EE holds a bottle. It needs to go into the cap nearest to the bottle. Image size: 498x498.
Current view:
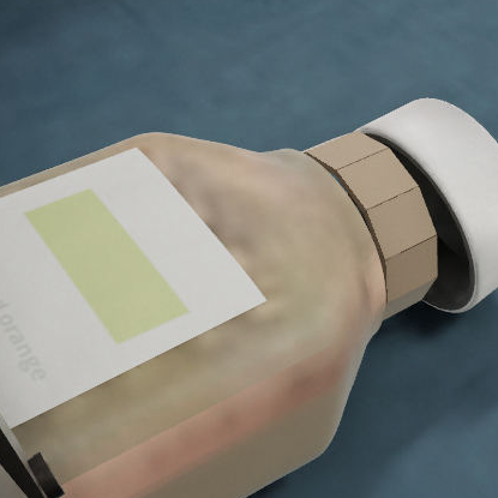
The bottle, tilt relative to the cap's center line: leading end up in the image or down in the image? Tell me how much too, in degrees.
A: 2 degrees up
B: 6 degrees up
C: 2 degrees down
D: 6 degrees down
D
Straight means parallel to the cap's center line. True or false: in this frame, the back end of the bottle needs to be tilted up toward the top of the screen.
False
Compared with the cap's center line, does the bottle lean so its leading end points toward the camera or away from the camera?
Away
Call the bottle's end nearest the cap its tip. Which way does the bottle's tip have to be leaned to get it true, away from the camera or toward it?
Toward
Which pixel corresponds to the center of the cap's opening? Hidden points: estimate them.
(404, 223)
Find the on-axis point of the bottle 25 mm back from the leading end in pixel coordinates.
(269, 268)
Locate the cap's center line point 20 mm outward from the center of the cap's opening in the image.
(323, 275)
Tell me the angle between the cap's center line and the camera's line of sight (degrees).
64 degrees
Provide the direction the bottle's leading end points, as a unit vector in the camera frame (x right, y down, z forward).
[0.81, -0.36, 0.46]
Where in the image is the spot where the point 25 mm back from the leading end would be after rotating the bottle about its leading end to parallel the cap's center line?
(272, 283)
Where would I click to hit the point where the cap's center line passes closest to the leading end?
(386, 235)
